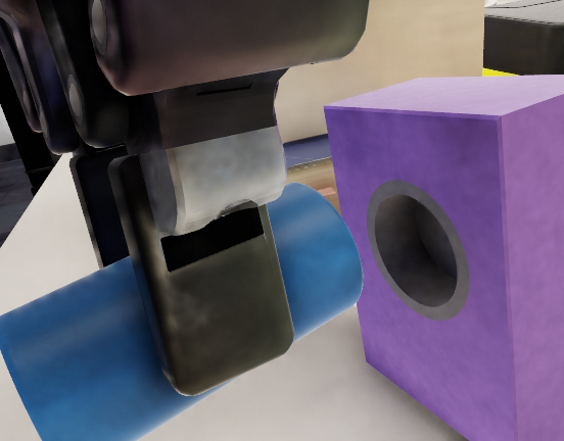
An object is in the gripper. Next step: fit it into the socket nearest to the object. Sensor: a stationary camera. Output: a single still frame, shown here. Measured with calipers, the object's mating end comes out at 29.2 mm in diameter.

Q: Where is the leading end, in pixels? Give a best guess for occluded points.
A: (318, 244)
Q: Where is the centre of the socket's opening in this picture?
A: (412, 251)
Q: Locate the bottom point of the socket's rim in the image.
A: (437, 306)
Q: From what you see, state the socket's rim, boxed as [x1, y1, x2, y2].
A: [374, 194, 457, 306]
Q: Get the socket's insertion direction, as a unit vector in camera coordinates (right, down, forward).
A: [0.88, -0.32, 0.36]
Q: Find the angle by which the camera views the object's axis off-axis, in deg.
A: 61.7°
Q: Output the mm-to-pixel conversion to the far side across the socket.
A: 2.2
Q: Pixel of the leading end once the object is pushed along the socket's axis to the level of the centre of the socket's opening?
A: (436, 197)
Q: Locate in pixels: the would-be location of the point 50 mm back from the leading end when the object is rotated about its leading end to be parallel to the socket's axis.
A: (80, 340)
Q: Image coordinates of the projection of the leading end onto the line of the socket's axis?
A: (306, 297)
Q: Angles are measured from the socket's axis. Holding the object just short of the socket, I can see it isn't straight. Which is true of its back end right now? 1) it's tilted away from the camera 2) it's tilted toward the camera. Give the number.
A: 2
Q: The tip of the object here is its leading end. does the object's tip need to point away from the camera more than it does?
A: no
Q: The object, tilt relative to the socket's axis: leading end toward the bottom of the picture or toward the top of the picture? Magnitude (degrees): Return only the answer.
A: Up, 5.6°
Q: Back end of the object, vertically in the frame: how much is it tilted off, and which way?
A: 5.6°, down
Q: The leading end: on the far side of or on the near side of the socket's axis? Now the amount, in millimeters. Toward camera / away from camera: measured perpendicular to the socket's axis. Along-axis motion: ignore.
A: Near side, 18.1 mm
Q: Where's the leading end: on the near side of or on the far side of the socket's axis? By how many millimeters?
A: Near side, 18.1 mm
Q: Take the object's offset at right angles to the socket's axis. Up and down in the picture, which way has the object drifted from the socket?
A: Up
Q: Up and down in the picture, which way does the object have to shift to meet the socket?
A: Down
